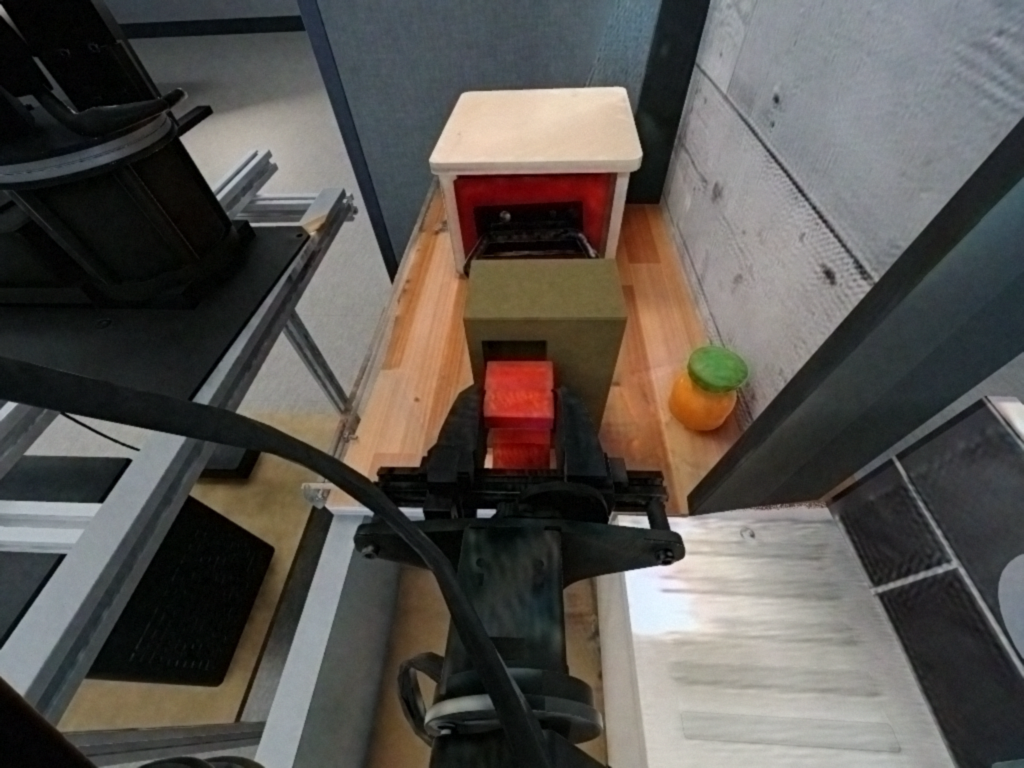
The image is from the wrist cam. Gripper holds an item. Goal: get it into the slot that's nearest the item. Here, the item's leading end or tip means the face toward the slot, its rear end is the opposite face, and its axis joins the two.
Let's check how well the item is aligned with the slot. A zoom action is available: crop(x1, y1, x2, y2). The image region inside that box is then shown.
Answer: crop(410, 280, 630, 500)
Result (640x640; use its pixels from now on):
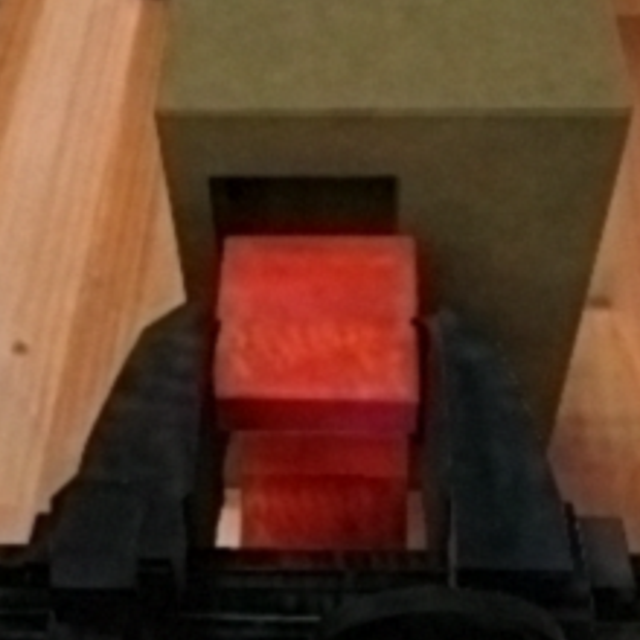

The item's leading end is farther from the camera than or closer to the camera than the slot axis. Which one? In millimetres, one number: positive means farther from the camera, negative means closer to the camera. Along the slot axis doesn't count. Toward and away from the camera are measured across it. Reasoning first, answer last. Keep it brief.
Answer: Leading end at (324, 350), slot at (309, 301)
Gap along the axis ≈ 8.2 mm
Pushed straight in, it lands at (325, 312)
Its miss has a component of 10.2 px farther from the camera
Scale that way ≈ 3.57 px/mm
Offset = 10.2 / 3.57 = 2.9 mm
Answer: +2.9

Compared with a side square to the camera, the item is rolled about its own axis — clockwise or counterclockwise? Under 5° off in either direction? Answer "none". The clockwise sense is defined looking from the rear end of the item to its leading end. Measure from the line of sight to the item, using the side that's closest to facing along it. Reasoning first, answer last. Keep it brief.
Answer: Across its leading end, its midline runs from (240, 349) to (408, 351)
Square to the camera, that would run from (240, 347) to (408, 353)
So it's rolled about 2° counterclockwise
Answer: none
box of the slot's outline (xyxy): [207, 175, 401, 401]
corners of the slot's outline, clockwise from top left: (207, 176), (401, 175), (389, 401), (236, 400)
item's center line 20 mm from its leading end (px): (320, 452)
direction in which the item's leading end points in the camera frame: [0.04, -0.79, 0.62]
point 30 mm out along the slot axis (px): (304, 451)
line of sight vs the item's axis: 54°
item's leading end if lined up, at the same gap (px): (307, 340)
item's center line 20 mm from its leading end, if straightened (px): (322, 451)
